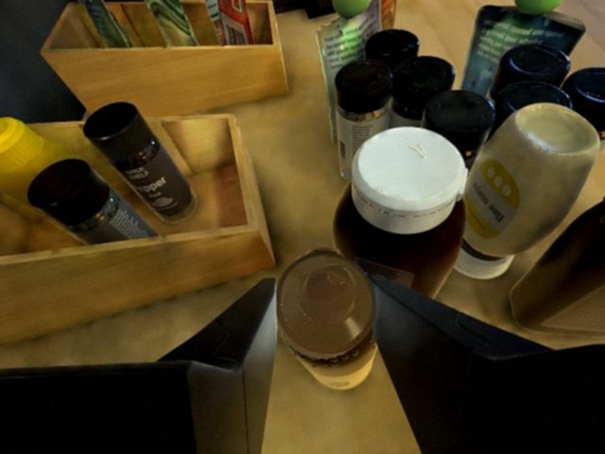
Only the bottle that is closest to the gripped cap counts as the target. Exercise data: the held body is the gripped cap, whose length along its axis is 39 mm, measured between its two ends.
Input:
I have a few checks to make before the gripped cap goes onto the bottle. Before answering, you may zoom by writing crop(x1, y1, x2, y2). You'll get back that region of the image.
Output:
crop(220, 140, 530, 450)
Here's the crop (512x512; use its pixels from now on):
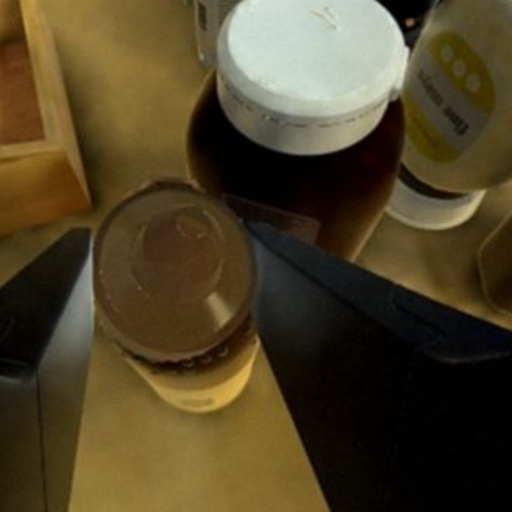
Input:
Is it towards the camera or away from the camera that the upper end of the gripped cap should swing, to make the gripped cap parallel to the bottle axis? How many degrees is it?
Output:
away, 8.1°
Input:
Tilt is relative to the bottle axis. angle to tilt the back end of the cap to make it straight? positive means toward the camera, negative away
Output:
-8.1°
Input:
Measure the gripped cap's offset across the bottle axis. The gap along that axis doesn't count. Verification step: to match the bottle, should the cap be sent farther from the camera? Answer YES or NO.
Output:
YES
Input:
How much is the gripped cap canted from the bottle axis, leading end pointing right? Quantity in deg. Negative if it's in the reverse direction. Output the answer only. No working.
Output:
-9.3
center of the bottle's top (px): (166, 221)
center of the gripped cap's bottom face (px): (166, 281)
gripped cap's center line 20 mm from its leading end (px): (177, 256)
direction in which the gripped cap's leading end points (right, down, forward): [-0.05, 0.44, 0.90]
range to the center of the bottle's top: 12.7 cm
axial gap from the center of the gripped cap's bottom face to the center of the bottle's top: 0.73 cm
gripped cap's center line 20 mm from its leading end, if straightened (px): (155, 245)
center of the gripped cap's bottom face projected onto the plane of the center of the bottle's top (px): (169, 292)
